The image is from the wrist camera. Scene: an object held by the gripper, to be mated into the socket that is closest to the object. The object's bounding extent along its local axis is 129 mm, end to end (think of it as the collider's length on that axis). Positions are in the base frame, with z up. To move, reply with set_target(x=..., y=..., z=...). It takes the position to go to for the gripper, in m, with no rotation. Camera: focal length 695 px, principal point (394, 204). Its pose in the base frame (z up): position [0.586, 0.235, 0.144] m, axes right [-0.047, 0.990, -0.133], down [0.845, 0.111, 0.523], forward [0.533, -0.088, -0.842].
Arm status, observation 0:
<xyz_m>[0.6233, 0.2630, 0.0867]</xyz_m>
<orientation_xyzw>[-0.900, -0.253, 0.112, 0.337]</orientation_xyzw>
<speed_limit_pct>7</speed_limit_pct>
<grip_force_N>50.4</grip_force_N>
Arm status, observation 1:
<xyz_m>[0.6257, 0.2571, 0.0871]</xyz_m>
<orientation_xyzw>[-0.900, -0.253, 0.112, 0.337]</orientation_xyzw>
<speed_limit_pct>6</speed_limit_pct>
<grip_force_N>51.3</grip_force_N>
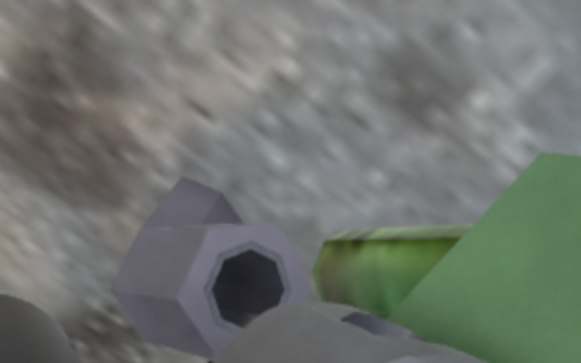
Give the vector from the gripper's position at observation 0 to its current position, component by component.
[0.0024, -0.0059, 0.0004]
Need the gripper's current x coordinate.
0.6257
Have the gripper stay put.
set_target(x=0.6257, y=0.2571, z=0.0871)
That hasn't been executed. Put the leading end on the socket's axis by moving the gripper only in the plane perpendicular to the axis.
set_target(x=0.6302, y=0.2601, z=0.0873)
